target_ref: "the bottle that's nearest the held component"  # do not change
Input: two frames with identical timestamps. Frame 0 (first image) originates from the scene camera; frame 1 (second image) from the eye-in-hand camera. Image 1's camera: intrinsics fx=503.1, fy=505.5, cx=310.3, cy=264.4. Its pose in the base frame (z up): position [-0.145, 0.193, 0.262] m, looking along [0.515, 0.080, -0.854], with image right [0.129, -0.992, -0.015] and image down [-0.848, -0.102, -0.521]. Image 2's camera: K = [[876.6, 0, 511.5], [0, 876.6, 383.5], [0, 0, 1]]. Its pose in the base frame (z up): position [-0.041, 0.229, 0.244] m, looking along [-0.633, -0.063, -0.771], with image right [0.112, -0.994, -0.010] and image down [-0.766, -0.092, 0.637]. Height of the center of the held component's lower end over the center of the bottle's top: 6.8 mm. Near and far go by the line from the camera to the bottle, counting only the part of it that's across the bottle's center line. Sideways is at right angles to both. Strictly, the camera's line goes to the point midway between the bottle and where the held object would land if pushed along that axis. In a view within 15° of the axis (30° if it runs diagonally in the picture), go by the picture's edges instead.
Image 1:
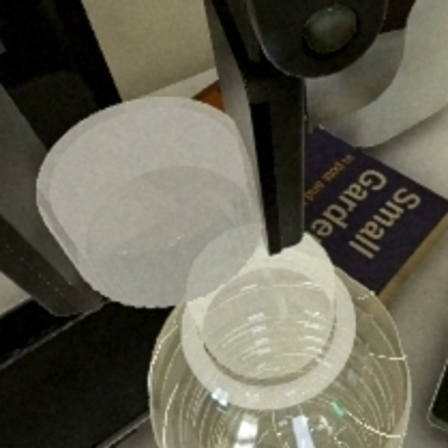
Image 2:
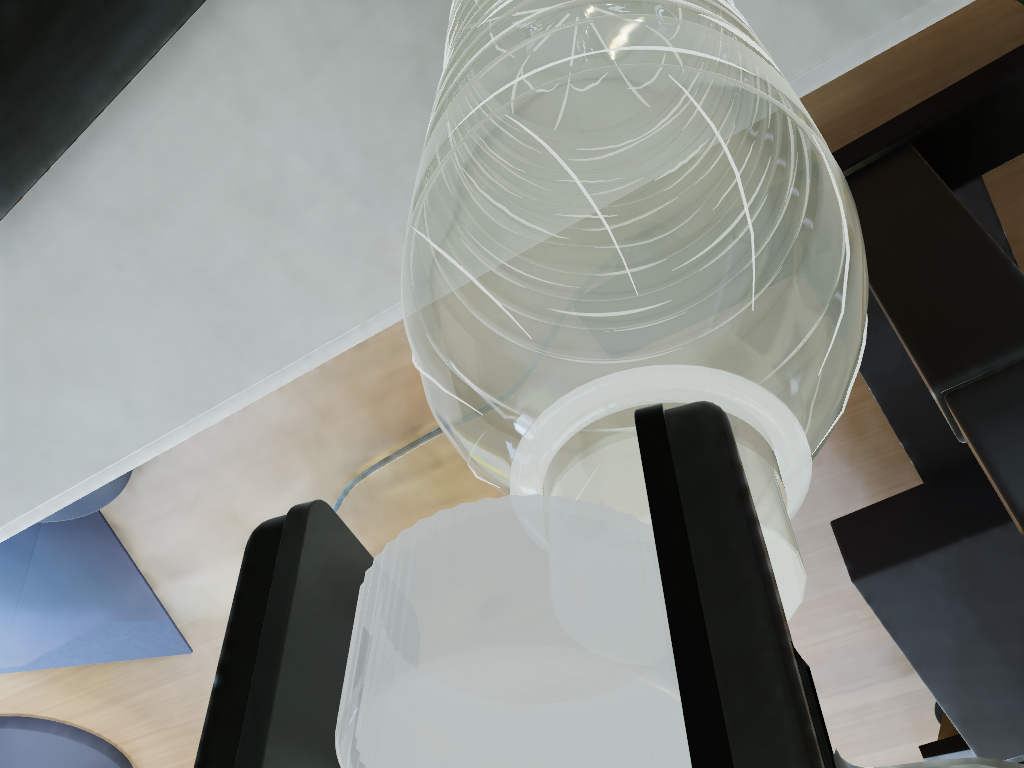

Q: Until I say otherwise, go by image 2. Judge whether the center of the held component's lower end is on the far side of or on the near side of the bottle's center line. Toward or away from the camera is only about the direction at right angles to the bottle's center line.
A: Near side
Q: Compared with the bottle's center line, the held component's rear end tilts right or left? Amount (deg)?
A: 0°
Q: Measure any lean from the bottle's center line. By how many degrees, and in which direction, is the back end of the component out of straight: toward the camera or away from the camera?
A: 2°, toward the camera
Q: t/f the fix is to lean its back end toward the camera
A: false
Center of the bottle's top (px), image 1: (260, 282)
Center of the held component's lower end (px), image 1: (169, 225)
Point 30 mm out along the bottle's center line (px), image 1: (233, 146)
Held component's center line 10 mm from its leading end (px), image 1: (151, 180)
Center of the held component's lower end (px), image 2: (531, 617)
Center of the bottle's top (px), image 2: (676, 596)
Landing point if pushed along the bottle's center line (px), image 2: (531, 553)
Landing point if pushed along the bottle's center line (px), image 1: (180, 249)
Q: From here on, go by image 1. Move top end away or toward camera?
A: toward
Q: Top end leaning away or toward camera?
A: away
